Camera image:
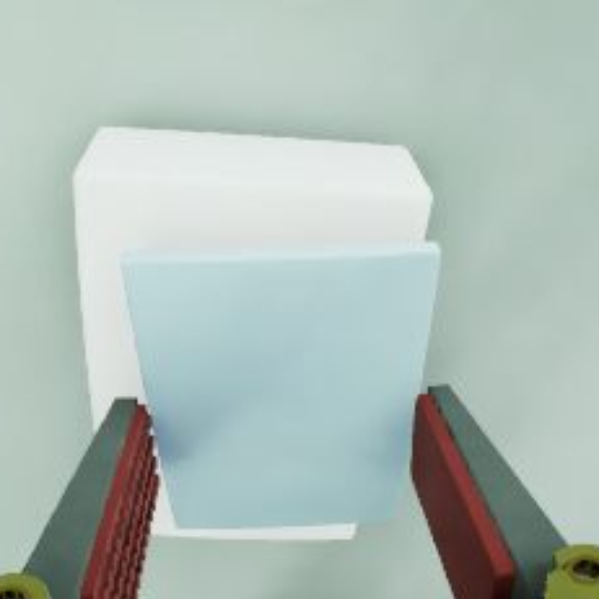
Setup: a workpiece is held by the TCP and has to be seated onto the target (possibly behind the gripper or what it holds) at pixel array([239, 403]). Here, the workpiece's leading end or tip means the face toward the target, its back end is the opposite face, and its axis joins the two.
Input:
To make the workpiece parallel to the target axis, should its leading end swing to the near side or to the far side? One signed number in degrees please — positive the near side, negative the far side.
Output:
-4

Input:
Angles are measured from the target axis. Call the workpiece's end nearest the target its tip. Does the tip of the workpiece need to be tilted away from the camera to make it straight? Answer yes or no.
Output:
yes

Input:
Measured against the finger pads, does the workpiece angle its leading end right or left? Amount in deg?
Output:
Hard to tell from this view: probably between 28 degrees left and 8 degrees right. I'd look again from closer, or from another side.

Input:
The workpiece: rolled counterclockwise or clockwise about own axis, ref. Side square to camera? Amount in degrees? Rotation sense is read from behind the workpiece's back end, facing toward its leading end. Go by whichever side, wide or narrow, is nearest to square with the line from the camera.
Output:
2 degrees clockwise

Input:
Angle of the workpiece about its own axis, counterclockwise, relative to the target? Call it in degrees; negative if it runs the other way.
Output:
+6

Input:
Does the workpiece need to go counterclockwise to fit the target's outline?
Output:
No

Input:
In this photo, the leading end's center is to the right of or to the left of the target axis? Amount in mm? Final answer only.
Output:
9.3 mm right

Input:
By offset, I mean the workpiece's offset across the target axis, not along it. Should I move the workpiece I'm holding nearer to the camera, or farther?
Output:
I should move it farther.

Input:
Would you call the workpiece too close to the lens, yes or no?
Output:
Yes

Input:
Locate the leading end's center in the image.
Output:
(283, 409)

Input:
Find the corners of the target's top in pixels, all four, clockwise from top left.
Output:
(70, 170), (436, 192), (354, 542), (107, 533)

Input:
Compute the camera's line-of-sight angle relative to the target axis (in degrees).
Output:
43

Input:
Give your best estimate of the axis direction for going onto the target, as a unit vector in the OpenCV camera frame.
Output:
[-0.07, -0.42, 0.90]

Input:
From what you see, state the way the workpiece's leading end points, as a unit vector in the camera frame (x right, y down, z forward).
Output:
[-0.07, -0.49, 0.87]

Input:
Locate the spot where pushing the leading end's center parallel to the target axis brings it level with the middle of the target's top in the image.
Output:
(282, 397)
